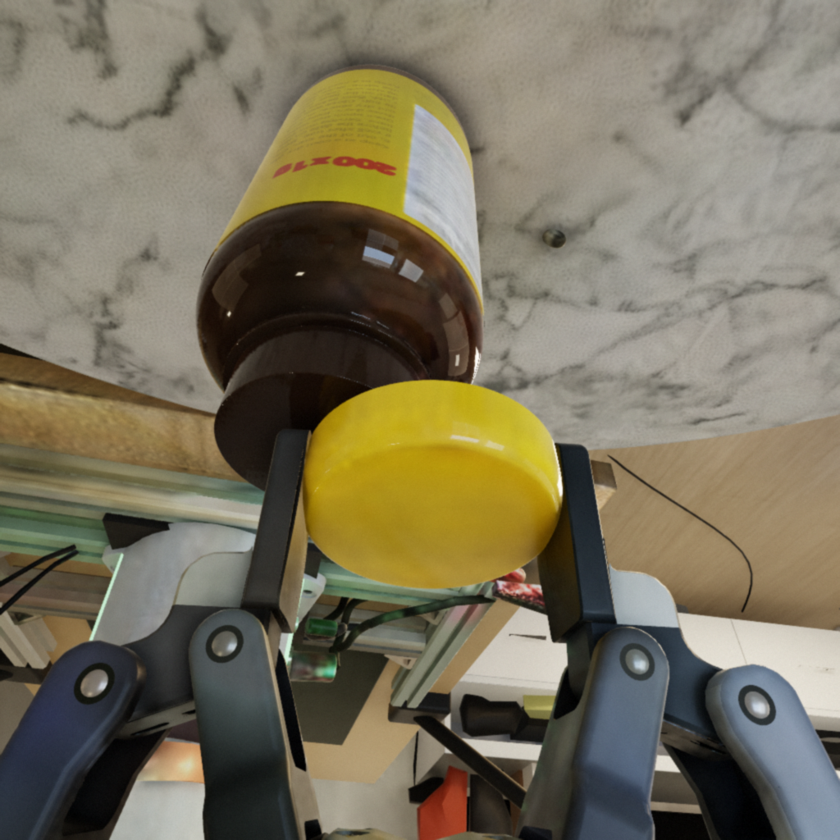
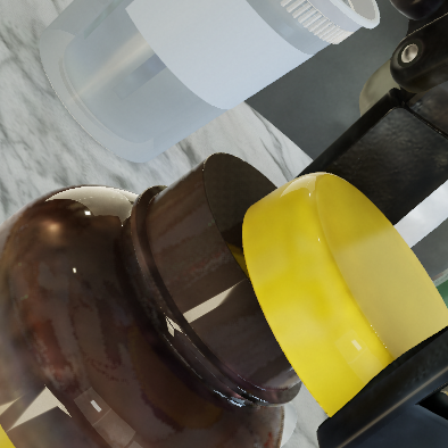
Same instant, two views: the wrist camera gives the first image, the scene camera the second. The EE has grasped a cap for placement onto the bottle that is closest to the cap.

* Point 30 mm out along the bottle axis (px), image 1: x=296, y=566
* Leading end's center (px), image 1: x=430, y=473
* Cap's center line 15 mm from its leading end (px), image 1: x=430, y=528
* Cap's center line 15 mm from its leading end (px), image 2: x=399, y=291
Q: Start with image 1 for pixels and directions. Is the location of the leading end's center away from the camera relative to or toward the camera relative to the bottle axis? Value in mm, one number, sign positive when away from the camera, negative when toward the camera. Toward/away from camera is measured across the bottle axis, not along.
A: -3.5
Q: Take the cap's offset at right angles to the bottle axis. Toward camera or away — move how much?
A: 3.5 mm away from the camera.
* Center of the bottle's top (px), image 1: x=320, y=450
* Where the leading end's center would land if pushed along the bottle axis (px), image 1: x=431, y=452
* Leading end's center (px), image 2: x=333, y=330
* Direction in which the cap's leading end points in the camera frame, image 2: [-0.77, 0.53, 0.36]
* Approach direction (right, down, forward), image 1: [0.03, -0.73, 0.68]
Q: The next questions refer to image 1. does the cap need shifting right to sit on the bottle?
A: no
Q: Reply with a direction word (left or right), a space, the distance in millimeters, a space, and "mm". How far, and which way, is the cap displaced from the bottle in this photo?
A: right 25.9 mm
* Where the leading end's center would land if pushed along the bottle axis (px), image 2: x=308, y=346
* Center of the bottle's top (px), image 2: x=281, y=249
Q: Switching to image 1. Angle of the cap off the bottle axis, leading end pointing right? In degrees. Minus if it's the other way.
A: -1
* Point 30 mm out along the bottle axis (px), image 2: x=398, y=167
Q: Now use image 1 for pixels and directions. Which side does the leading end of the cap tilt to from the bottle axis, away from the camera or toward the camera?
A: Away
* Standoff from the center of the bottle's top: 5.9 mm
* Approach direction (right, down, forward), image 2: [-0.74, 0.56, 0.37]
